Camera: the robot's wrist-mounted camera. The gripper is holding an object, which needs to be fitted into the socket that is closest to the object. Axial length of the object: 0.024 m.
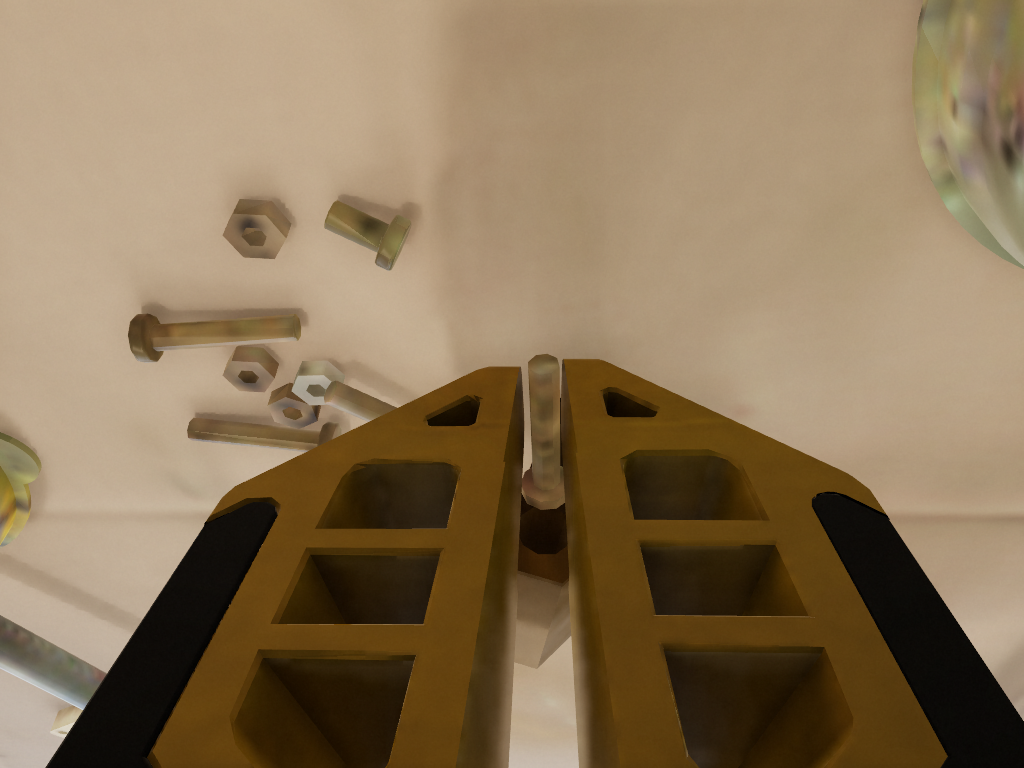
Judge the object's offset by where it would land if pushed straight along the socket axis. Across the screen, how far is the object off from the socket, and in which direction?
1.0 mm to the left
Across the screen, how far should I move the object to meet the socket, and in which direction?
1.0 mm to the right
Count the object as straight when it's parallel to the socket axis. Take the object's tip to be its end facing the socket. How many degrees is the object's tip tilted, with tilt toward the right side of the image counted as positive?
9°
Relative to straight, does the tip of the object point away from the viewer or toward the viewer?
toward
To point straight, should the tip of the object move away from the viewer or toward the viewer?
away
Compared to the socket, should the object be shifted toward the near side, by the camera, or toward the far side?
Toward the near side, 4.3 mm.
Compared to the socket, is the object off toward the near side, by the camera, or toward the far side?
Toward the far side, 4.3 mm.
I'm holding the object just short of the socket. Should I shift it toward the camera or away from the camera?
I should shift it toward the camera.
